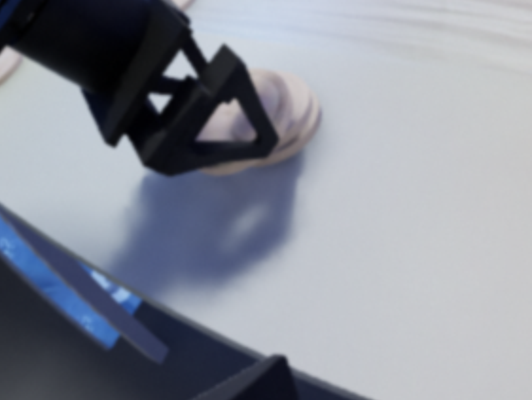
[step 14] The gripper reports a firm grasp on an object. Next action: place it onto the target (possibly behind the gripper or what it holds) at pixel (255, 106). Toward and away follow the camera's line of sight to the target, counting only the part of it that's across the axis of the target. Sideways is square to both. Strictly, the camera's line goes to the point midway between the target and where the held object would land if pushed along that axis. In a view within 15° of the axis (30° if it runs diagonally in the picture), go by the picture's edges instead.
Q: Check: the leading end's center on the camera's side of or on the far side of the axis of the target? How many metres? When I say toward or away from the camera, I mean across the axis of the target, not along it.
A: camera's side, 0.027 m
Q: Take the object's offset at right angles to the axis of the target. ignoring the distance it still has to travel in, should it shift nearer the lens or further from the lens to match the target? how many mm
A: further from the lens, 27 mm
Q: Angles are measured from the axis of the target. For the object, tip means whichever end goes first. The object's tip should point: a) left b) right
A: a
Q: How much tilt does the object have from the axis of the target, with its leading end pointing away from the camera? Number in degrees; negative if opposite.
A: 3
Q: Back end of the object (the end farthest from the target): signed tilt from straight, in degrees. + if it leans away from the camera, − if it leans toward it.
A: -3°
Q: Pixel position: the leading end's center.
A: x=237, y=123
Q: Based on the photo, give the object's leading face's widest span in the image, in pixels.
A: 123 px
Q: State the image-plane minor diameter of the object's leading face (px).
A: 80 px
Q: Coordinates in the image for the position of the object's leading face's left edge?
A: x=187, y=155
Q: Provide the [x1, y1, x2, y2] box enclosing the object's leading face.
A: [186, 76, 293, 176]
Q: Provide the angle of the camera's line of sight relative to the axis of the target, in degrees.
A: 53°
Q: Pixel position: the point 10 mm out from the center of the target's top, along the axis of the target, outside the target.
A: x=251, y=95
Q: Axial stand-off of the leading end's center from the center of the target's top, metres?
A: 0.014 m
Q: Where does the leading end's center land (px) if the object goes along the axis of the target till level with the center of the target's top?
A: x=244, y=138
